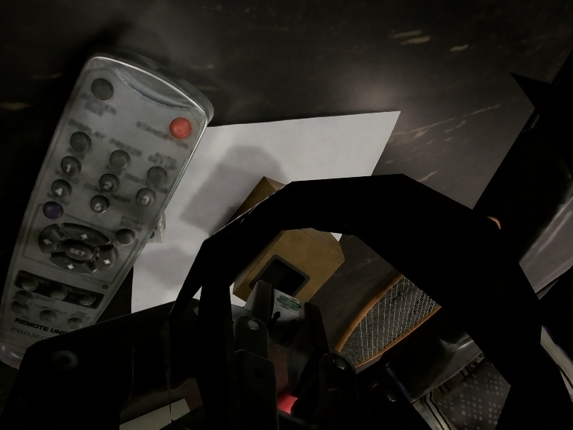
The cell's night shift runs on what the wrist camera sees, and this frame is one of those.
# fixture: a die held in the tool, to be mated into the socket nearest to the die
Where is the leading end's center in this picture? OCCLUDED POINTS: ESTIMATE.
(280, 308)
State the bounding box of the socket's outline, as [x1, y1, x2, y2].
[252, 257, 306, 304]
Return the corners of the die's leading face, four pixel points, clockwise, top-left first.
(273, 286), (305, 302), (288, 330), (256, 315)
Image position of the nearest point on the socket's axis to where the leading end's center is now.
(280, 311)
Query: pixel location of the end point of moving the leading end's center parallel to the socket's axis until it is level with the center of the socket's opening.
(279, 279)
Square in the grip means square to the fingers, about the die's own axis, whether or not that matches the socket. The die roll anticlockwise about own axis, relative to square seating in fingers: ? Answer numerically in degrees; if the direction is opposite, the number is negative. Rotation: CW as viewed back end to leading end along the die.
-1
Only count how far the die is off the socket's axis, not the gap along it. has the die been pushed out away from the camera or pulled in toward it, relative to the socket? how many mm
pulled in toward the camera, 1.6 mm
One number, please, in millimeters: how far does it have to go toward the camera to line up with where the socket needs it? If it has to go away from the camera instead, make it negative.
-1.6 mm
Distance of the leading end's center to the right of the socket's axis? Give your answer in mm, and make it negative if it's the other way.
0.2
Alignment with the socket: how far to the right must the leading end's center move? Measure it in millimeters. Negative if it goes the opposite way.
-0.2
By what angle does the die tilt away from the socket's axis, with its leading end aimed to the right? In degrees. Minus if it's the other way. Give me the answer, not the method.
1
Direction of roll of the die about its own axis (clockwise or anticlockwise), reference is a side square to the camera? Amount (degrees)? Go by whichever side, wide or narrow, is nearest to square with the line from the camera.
28° clockwise
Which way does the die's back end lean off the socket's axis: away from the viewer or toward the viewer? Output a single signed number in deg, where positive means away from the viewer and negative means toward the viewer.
-7
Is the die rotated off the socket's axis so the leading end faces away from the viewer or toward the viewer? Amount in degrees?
7° away
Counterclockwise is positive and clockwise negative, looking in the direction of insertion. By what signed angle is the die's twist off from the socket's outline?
+9°
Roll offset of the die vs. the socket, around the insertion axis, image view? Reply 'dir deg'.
ccw 9
